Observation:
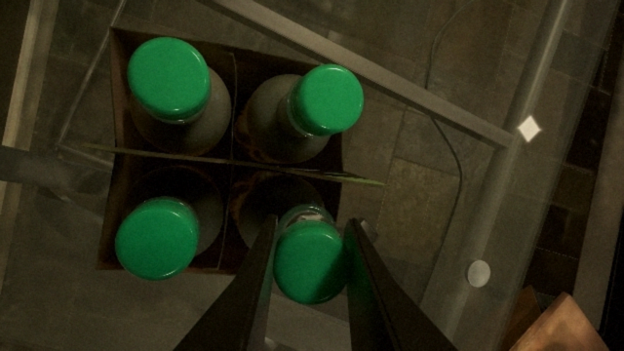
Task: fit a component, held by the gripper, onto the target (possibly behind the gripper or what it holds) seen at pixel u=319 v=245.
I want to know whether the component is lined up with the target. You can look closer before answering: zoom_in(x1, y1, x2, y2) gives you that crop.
zoom_in(250, 180, 360, 290)
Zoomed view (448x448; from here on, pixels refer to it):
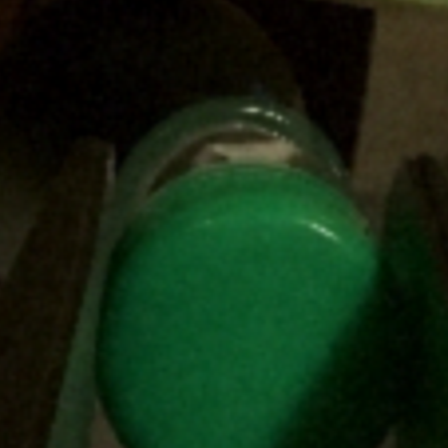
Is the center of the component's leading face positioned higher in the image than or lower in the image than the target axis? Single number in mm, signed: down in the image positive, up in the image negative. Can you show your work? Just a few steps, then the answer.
Leading end at x=246, y=305, target at x=283, y=266
Gap along the axis ≈ 3.9 mm
Pushed straight on, it lands at x=234, y=294
Its miss has a component of 24.9 px down in the image
Scale that way ≈ 10.97 px/mm
Offset = 24.9 / 10.97 = 2.3 mm
Final answer: 2.3
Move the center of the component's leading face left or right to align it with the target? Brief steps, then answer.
Leading end at x=246, y=305, target at x=283, y=266
Gap along the axis ≈ 3.9 mm
Pushed straight on, it lands at x=234, y=294
Its miss has a component of 48.8 px left
Scale that way ≈ 10.56 px/mm
Offset = 48.8 / 10.56 = 4.6 mm
Final answer: right
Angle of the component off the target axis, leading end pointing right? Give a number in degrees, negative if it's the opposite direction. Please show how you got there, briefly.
Leading end at x=246, y=305
10 mm back along its center line: x=250, y=336
If it were straight, that would be at x=279, y=335
The difference has a component of 27.8 px left
At about 11.77 px/mm, that's 27.8 / 11.77 = 2.4 mm
Its rear end leans asin(2.4 / 10) = 14° that way, so its leading end points right
Final answer: 14
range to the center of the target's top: 14.0 cm
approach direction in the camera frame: [-0.27, -0.04, 0.96]
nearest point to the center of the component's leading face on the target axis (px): x=296, y=276
